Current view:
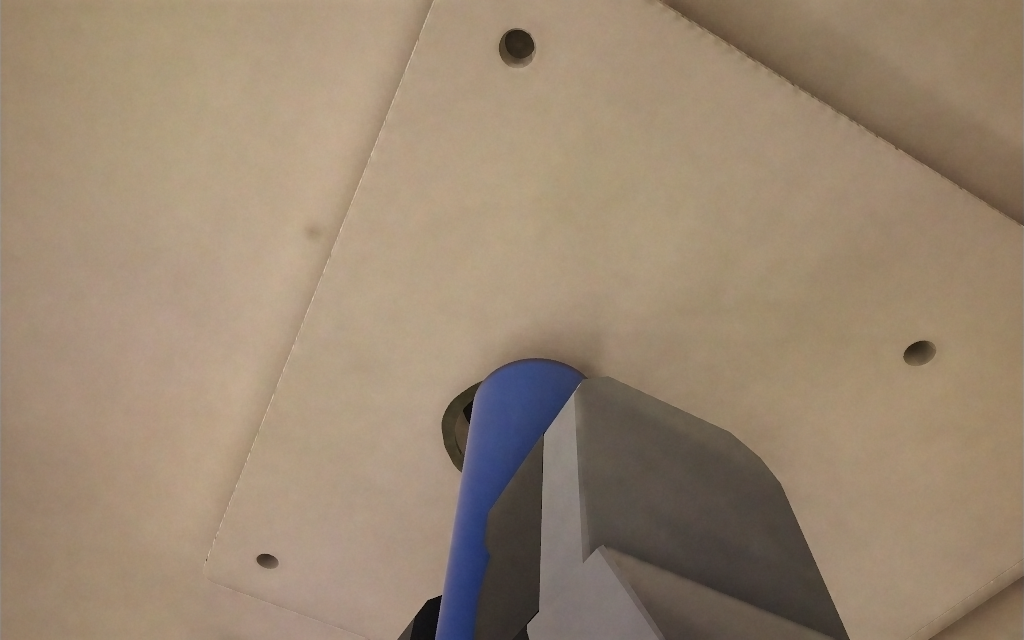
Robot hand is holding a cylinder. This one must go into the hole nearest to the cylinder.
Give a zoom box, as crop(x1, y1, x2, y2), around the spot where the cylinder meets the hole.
crop(340, 180, 680, 520)
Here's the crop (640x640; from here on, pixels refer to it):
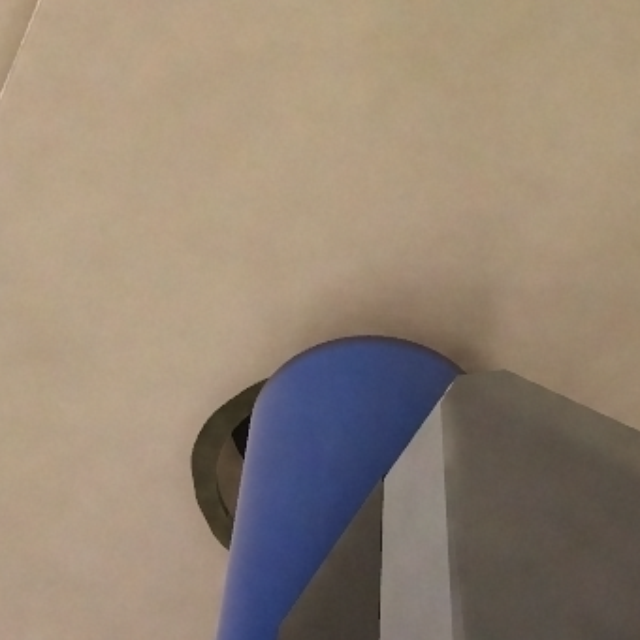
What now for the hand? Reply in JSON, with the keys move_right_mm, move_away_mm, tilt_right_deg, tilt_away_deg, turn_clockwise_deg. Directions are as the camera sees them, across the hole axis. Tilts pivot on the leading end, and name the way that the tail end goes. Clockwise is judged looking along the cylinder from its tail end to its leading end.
{"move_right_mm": -2.3, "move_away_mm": 9.9, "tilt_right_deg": -1, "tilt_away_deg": -1, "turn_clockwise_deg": 0}
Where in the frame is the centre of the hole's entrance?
[334, 486]
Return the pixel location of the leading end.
[370, 430]
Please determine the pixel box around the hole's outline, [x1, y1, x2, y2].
[215, 389, 454, 574]
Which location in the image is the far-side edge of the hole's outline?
[329, 574]
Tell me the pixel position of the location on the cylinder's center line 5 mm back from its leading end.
[369, 480]
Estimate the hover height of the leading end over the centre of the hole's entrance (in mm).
5.6
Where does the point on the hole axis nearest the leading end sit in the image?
[329, 539]
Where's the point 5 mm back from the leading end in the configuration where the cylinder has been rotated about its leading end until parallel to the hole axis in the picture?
[368, 479]
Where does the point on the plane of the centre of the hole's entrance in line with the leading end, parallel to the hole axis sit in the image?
[372, 381]
